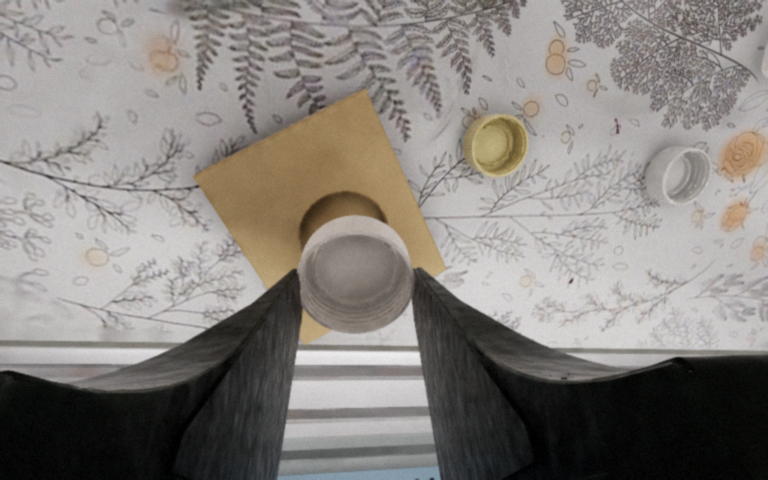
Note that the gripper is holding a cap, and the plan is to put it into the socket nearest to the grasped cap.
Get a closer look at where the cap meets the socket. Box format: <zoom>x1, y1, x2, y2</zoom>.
<zoom>240, 160, 460, 380</zoom>
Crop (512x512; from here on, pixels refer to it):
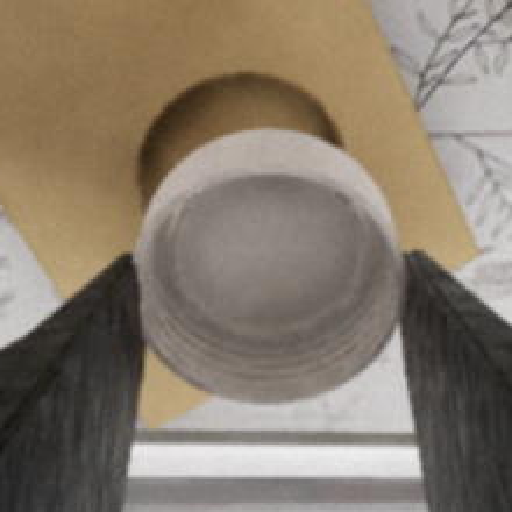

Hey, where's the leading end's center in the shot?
(269, 240)

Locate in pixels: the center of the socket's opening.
(244, 178)

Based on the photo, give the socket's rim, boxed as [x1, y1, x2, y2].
[135, 72, 347, 276]

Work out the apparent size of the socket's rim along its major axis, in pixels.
213 px

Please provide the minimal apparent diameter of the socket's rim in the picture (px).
201 px

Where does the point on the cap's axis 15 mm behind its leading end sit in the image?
(269, 287)

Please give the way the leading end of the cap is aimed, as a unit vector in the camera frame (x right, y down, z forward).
[-0.07, -0.41, 0.91]

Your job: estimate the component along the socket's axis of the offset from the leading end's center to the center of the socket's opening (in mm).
33 mm

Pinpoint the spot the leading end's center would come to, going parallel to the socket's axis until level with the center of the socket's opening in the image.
(245, 180)

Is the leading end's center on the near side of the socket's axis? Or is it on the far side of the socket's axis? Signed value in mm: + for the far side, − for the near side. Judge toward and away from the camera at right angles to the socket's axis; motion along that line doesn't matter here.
1

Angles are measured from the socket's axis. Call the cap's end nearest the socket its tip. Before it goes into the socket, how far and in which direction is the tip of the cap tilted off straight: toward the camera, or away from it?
4° toward the camera

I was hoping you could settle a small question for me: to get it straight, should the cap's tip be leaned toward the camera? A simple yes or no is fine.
No

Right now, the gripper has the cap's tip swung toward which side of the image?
Right
